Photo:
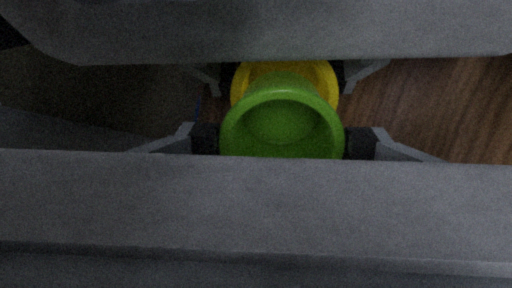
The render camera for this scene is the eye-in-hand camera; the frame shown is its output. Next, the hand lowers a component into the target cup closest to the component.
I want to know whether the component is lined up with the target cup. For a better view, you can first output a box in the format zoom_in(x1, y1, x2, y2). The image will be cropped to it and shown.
zoom_in(170, 0, 370, 200)
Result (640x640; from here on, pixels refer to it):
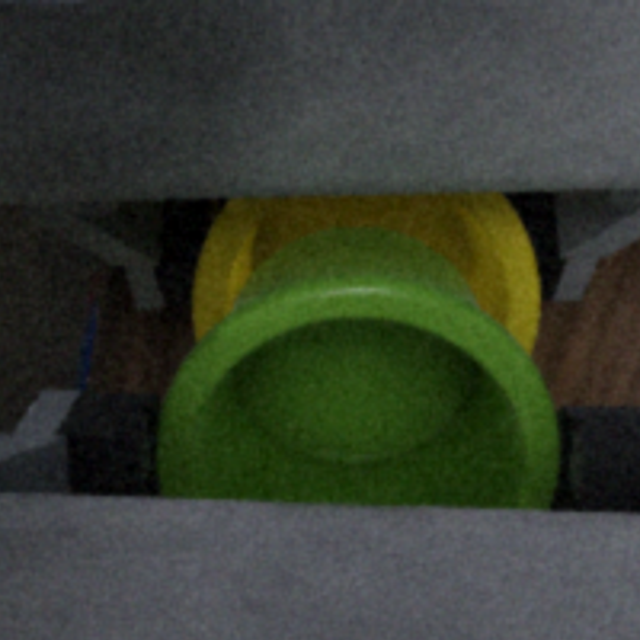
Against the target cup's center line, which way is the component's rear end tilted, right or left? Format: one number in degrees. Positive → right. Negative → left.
-1
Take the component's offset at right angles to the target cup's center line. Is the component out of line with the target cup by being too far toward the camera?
No
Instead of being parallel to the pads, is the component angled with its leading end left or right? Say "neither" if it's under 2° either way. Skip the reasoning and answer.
neither
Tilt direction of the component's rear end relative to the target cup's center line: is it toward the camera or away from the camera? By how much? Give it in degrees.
away, 6°
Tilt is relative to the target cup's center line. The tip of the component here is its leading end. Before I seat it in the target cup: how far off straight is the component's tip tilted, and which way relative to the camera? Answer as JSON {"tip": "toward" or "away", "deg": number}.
{"tip": "toward", "deg": 6}
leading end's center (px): (354, 349)
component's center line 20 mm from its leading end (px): (355, 409)
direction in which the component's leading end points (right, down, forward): [0.06, -0.50, 0.86]
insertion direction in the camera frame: [0.05, -0.40, 0.91]
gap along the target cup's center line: 6.4 mm
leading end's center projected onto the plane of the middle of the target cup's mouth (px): (353, 337)
